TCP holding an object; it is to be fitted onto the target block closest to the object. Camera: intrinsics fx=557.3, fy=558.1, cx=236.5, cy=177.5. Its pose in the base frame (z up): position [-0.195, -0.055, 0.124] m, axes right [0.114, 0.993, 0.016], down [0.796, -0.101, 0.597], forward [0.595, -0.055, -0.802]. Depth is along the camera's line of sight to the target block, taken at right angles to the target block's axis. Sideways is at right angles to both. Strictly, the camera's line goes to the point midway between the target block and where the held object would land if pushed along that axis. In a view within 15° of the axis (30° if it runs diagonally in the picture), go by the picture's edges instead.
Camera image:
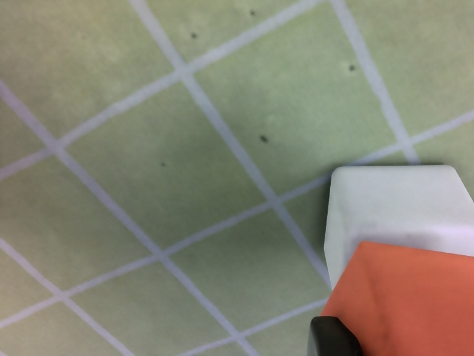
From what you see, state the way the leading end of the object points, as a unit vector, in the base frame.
[-0.08, 0.00, -1.00]
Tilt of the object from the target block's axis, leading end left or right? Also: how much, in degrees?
1.1° right
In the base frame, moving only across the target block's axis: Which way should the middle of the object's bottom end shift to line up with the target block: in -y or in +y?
+y
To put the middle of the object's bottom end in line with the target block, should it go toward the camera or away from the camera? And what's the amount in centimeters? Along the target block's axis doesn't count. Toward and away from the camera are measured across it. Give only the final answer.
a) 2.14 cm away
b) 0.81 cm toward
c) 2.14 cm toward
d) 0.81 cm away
d
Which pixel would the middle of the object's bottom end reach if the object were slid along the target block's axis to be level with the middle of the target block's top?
(390, 259)
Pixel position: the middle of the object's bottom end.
(404, 300)
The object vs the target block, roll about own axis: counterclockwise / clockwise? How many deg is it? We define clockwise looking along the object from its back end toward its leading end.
13.5° clockwise
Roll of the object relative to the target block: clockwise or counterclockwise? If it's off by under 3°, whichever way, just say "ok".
clockwise
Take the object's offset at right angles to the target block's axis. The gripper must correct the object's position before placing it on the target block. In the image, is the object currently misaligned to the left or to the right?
To the left
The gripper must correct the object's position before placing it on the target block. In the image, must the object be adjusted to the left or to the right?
To the right
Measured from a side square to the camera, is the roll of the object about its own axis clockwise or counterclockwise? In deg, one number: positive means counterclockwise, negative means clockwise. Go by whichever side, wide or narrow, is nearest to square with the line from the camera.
-34.2
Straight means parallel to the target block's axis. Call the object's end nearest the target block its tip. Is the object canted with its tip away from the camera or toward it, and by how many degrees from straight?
Tip toward the camera, 4.5°
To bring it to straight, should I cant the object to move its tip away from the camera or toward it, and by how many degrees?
Tip away from the camera, 4.5°
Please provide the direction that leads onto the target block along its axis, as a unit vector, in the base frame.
[0.00, 0.00, -1.00]
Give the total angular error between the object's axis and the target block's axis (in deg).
4.6
